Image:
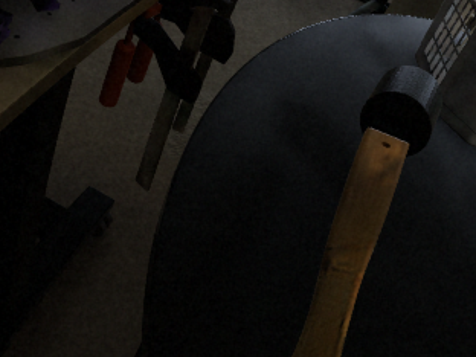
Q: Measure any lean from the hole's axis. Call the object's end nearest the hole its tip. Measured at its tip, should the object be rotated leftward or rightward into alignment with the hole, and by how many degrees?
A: Rightward, 4°

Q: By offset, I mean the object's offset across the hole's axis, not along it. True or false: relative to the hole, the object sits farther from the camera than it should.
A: False
